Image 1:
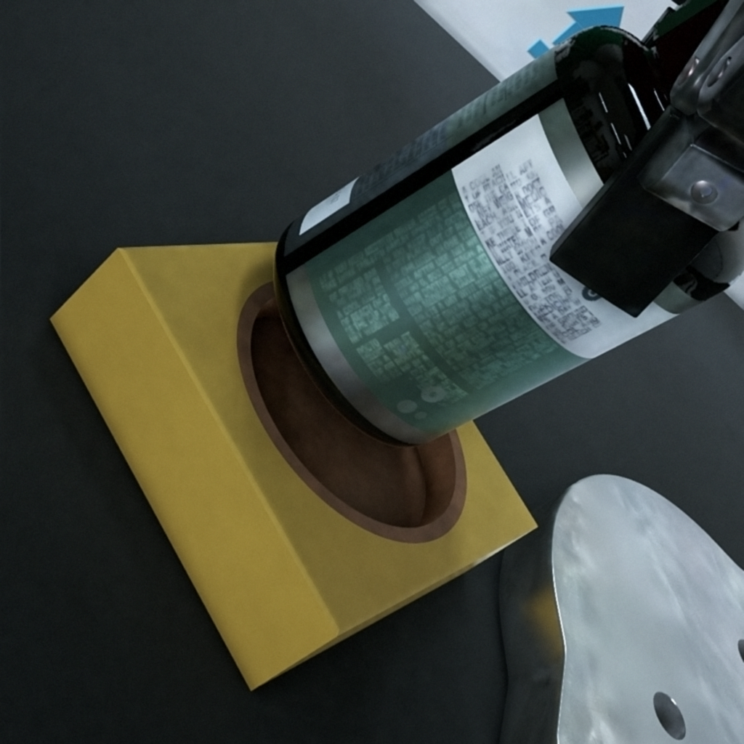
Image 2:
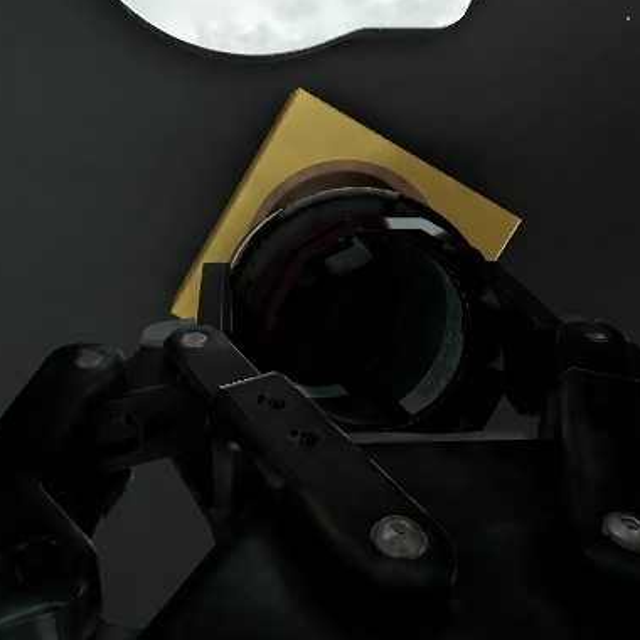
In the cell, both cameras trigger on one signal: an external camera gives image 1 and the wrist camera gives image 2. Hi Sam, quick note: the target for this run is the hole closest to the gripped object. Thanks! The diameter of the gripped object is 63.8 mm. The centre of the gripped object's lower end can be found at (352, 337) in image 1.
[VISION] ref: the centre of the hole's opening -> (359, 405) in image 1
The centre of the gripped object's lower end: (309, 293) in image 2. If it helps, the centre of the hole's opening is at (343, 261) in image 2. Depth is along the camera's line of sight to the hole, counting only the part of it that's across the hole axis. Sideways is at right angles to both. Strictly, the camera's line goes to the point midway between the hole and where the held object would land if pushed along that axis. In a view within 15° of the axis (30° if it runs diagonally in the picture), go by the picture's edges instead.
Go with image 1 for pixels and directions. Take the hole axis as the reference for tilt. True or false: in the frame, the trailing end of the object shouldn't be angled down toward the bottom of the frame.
True
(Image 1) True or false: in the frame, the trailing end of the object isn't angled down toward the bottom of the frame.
False
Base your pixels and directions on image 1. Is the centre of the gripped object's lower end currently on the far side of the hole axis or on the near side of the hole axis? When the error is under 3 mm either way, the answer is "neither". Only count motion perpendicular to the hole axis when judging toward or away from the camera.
Far side
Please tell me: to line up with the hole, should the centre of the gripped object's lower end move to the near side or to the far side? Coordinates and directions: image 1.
Near side
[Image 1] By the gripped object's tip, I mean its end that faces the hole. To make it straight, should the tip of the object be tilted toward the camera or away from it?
The tip should be tilted 2° away from the camera.
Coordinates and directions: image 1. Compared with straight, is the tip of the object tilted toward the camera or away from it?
The tip is tilted 2° toward the camera.
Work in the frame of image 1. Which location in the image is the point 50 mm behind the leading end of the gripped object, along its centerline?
(518, 239)
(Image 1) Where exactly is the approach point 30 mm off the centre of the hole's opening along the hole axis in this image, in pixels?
(446, 337)
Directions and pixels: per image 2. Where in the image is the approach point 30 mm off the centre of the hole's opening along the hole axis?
(361, 277)
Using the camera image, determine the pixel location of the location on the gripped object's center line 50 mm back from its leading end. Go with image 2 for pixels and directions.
(333, 307)
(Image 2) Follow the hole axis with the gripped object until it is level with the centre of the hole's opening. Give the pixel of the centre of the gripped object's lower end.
(307, 290)
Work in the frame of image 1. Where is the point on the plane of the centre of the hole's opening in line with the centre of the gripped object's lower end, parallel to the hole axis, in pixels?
(339, 347)
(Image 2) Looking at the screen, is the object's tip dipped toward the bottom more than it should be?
Yes
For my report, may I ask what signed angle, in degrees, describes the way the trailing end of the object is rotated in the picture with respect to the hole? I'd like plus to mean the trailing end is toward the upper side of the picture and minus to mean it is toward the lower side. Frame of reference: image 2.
+8°
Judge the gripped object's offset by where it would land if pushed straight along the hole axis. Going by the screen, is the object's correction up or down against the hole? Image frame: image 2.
The correction is up on the screen.
